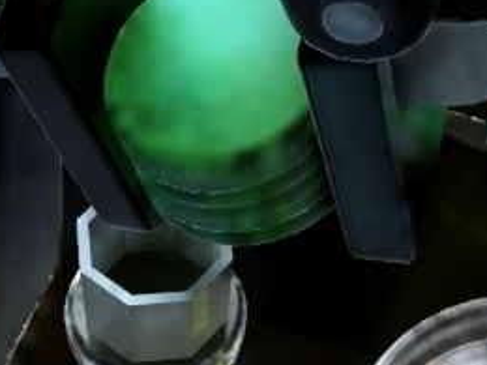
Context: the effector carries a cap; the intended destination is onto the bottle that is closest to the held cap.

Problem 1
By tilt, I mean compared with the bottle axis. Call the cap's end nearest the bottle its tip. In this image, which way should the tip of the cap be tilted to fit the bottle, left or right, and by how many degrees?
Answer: Left, 16 degrees
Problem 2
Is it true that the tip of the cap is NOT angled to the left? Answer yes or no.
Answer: yes
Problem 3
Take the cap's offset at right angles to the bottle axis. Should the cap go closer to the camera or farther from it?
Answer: Farther
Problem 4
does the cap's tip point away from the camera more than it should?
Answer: yes
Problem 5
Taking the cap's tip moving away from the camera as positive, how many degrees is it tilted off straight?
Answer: 7°
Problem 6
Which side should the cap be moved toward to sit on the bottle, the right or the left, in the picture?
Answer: left
